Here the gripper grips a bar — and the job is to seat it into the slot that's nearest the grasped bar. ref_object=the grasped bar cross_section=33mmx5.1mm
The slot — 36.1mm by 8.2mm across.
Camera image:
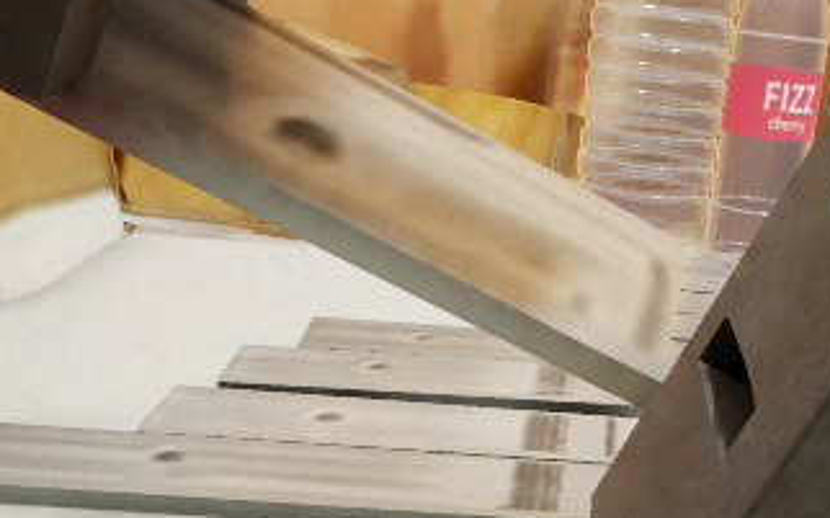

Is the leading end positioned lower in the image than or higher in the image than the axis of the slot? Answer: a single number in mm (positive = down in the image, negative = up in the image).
-3.2
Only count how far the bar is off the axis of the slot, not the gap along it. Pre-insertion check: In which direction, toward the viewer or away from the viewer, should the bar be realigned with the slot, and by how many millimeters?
Toward the viewer, 3.8 mm
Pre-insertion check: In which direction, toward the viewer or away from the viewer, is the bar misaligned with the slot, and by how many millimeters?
Away from the viewer, 3.8 mm
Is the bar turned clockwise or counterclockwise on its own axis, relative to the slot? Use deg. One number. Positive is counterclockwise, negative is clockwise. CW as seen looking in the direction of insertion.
-18
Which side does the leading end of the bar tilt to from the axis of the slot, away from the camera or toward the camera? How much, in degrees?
away, 1°
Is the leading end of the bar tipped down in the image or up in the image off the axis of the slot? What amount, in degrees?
up, 2°
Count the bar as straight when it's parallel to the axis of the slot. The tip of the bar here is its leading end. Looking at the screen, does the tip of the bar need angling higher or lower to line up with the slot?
Lower
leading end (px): [667, 318]
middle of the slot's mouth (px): [724, 378]
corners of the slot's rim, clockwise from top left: [728, 312], [759, 404], [720, 462], [698, 359]
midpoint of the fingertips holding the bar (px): [59, 3]
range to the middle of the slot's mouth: 13.5 cm
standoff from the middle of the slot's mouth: 9.6 mm
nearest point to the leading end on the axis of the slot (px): [660, 343]
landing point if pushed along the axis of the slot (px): [730, 354]
